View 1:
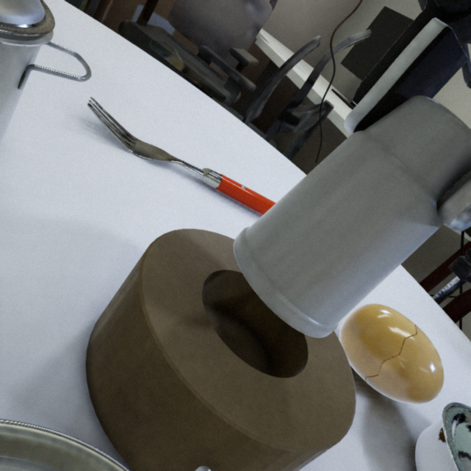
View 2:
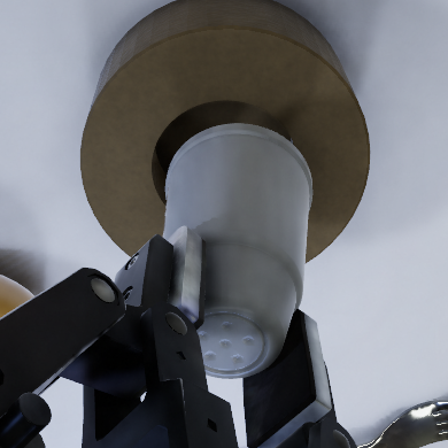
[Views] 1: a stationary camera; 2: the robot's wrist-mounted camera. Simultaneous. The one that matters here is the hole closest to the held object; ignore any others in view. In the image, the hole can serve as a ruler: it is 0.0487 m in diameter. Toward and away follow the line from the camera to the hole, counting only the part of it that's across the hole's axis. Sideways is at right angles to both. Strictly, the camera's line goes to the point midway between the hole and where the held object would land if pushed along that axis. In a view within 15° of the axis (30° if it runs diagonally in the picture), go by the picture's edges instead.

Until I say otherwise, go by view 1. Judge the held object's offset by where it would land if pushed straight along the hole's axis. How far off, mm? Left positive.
2.4 mm
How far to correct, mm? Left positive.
-2.4 mm
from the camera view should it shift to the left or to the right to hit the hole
to the right
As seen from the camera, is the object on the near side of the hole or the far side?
near
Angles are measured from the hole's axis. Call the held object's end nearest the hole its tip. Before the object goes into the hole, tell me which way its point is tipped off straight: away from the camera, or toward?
Toward
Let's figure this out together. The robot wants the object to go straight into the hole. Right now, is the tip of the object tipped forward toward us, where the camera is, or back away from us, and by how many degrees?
Forward toward us, 7 degrees.
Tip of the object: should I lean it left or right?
Right.
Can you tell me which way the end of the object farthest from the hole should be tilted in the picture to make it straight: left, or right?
Left
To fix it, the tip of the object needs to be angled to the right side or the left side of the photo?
It needs to be angled to the right side.
